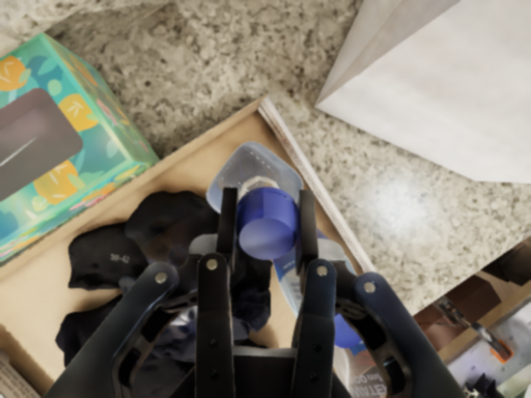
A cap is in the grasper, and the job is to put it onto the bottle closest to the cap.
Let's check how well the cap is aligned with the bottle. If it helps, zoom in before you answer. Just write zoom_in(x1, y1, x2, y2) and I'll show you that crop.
zoom_in(220, 170, 330, 280)
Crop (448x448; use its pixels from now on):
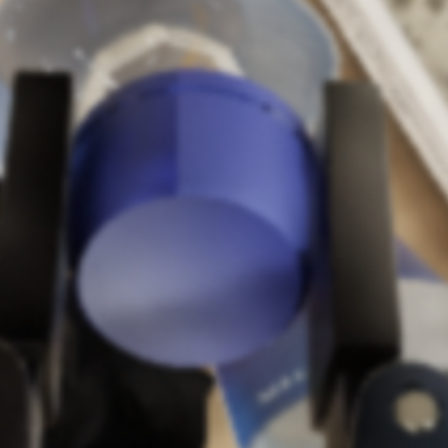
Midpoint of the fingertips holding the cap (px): (195, 119)
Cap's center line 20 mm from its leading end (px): (190, 276)

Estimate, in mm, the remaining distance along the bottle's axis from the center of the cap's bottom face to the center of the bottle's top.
Unclear from nearly end-on: about 15 to 35 mm. A side view would settle it.

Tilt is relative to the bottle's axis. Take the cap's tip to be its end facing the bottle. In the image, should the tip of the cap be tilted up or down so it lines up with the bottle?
down

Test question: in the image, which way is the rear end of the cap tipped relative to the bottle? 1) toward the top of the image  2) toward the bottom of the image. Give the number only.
2
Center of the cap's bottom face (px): (192, 172)
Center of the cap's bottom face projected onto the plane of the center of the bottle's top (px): (169, 141)

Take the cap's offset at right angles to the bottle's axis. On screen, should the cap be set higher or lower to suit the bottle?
higher

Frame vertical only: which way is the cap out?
Toward the bottom
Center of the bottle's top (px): (173, 122)
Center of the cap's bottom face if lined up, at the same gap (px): (196, 150)
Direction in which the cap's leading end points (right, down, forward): [0.01, -0.55, 0.83]

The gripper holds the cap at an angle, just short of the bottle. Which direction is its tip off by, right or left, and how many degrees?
Right, 6.9 degrees

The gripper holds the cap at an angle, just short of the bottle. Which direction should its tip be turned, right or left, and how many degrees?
Left, 6.9 degrees
